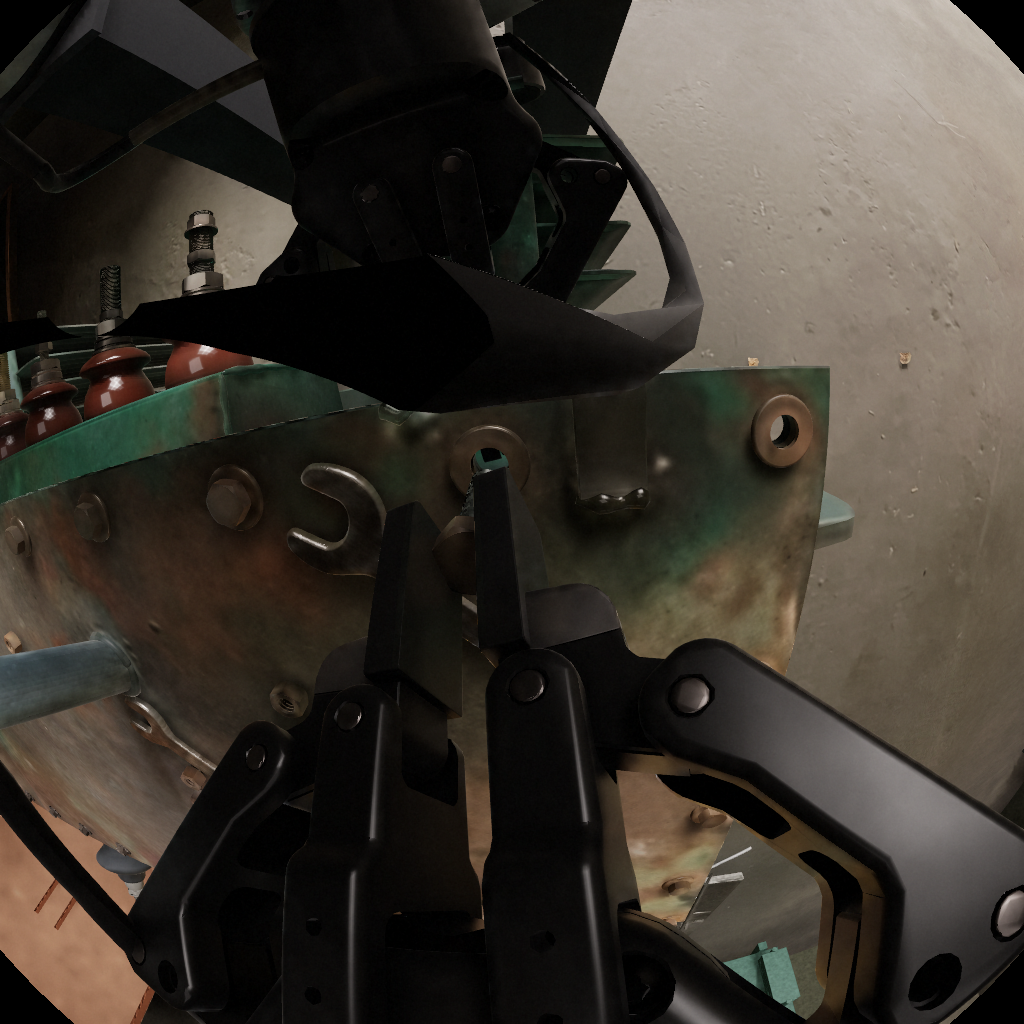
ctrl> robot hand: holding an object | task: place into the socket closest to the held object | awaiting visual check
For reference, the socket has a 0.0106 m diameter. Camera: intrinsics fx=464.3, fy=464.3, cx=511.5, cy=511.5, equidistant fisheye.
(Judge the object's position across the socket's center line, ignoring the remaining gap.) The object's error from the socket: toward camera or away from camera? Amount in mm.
Away from camera, 4.1 mm.
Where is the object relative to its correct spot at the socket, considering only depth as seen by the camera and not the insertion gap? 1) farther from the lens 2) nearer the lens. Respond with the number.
1
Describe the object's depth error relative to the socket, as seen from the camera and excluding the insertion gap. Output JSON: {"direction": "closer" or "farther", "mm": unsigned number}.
{"direction": "farther", "mm": 4.1}
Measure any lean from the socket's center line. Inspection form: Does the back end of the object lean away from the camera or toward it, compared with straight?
The back end leans 2° away from the camera.
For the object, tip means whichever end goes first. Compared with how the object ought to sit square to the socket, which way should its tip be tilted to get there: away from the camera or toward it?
Away from the camera
